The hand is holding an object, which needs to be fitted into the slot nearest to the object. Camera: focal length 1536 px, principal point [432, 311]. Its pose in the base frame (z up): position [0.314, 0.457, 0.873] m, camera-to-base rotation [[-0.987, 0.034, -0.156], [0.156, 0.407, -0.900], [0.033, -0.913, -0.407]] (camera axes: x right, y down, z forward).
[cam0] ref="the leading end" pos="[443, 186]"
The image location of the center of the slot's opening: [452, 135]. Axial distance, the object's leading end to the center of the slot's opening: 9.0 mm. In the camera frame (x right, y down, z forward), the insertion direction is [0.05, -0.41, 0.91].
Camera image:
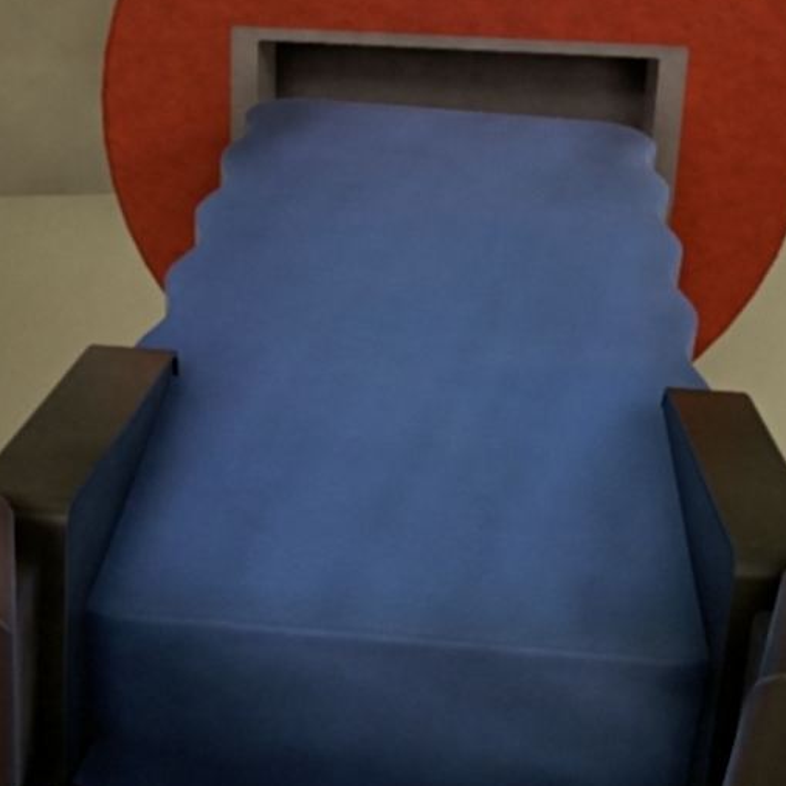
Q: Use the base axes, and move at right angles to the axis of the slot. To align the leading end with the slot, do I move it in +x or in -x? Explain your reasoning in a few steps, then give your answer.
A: Move right ≈ 0.3 mm, along [-0.97, 0.21, -0.10]
Move away from the camera ≈ -4.2 mm, along [0.09, -0.02, -1.00]
x: 0.3 × -0.97 + -4.2 × 0.09 = -0.7 mm
Final answer: -x
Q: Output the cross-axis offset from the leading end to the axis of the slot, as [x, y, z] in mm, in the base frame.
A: [-0.7, 0.1, 4.2]
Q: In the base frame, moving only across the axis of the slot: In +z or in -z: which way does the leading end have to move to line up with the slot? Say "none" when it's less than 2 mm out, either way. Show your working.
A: Move right ≈ 0.3 mm, along [-0.97, 0.21, -0.10]
Move away from the camera ≈ -4.2 mm, along [0.09, -0.02, -1.00]
z: 0.3 × -0.1 + -4.2 × -1.0 = 4.2 mm
Final answer: +z
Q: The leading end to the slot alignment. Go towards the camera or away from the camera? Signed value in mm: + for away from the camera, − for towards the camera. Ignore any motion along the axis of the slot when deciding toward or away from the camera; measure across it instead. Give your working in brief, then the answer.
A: Leading end at [443, 186], slot at [452, 135]
Gap along the axis ≈ 9.0 mm
Pushed straight in, it lands at [446, 164]
Its miss has a component of 29.2 px away from the camera
Scale that way ≈ 6.92 px/mm
Offset = 29.2 / 6.92 = 4.2 mm
Final answer: -4.2
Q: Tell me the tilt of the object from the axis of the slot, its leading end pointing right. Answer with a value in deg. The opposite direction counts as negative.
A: -1
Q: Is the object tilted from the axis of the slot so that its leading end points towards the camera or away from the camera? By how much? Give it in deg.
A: 3° towards
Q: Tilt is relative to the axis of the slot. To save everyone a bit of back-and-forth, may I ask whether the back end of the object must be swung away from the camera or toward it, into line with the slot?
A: Toward
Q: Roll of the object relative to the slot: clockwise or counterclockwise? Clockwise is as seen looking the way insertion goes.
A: clockwise
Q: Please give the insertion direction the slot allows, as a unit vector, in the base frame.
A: [-0.21, -0.98, 0.00]
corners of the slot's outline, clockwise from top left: [255, 39], [660, 57], [643, 228], [257, 209]
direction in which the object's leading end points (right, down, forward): [0.05, -0.46, 0.89]
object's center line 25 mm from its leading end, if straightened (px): [433, 255]
